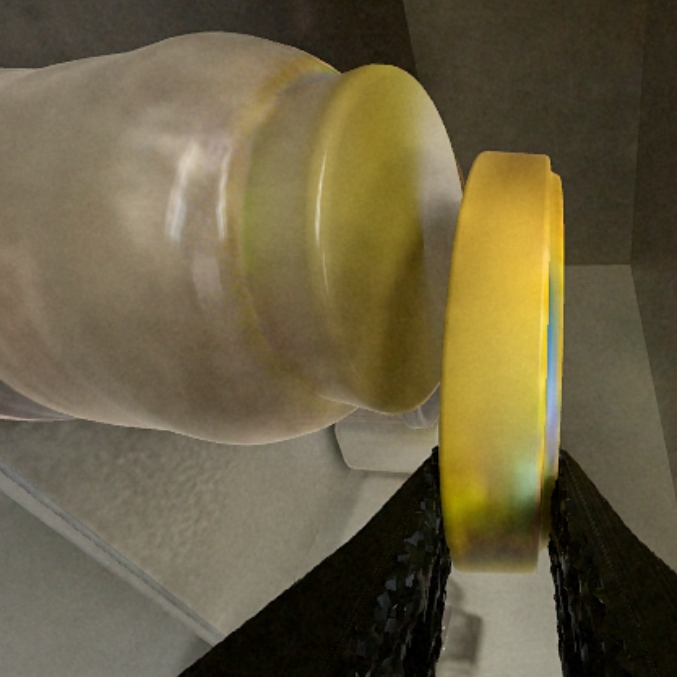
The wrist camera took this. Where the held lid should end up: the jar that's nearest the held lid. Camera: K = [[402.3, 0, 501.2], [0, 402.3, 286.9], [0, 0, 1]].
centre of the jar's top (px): (425, 241)
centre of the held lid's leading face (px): (483, 346)
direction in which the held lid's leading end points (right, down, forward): [-0.99, -0.03, 0.10]
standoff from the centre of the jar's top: 20.2 mm
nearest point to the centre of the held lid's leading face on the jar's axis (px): (484, 239)
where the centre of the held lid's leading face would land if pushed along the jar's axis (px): (424, 344)
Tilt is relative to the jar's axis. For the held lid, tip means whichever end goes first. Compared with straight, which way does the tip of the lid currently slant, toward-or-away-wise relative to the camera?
Toward the camera
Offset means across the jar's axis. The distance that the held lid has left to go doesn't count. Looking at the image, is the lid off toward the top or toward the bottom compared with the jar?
It's off toward the bottom of the image.
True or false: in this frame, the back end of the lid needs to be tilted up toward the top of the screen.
True
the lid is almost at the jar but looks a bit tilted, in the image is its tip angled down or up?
its tip is angled up.
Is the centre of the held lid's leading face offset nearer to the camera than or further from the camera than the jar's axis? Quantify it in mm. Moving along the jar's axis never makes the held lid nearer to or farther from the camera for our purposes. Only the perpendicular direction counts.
0.8 mm nearer
